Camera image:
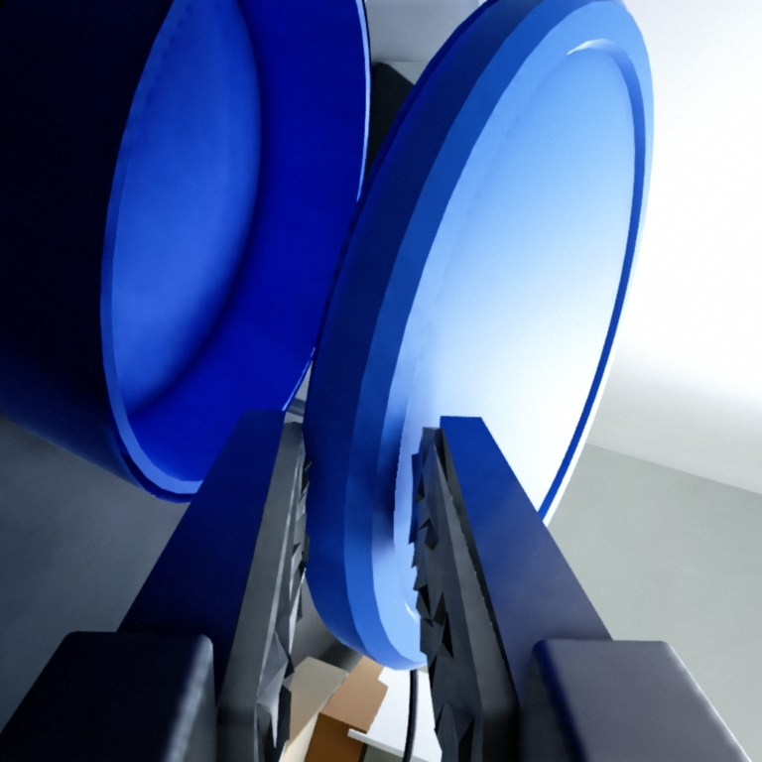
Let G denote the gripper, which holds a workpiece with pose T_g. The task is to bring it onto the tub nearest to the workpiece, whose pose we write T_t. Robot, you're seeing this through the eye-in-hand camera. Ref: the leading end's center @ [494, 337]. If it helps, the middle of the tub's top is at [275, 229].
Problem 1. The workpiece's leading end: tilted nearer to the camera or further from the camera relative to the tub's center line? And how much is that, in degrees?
further, 17°
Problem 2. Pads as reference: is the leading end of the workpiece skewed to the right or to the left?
left
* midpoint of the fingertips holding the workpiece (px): [361, 484]
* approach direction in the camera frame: [-0.94, -0.28, 0.19]
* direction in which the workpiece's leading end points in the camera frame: [-0.83, -0.28, 0.47]
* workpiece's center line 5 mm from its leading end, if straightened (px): [526, 346]
